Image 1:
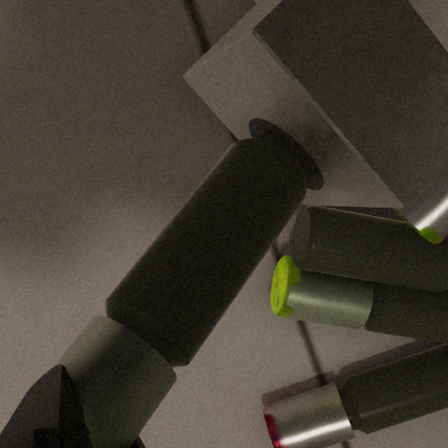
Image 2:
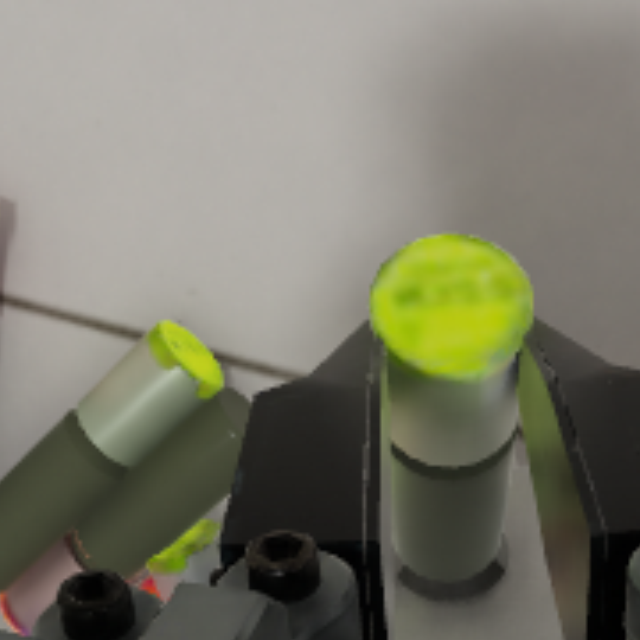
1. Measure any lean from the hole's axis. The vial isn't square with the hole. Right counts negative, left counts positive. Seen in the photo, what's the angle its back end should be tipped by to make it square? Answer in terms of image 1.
6°

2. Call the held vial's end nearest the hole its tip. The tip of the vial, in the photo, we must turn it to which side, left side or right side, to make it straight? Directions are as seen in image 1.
right

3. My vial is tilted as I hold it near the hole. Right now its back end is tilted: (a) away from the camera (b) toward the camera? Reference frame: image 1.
b

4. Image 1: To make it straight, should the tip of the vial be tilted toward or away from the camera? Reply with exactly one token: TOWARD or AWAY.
TOWARD

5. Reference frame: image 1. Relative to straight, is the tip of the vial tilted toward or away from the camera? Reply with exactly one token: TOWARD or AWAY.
AWAY

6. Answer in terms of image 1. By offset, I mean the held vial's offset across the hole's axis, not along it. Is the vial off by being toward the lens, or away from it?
Away from the lens, 1.6 mm.

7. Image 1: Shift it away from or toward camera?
Toward

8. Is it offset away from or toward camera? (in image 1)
Away
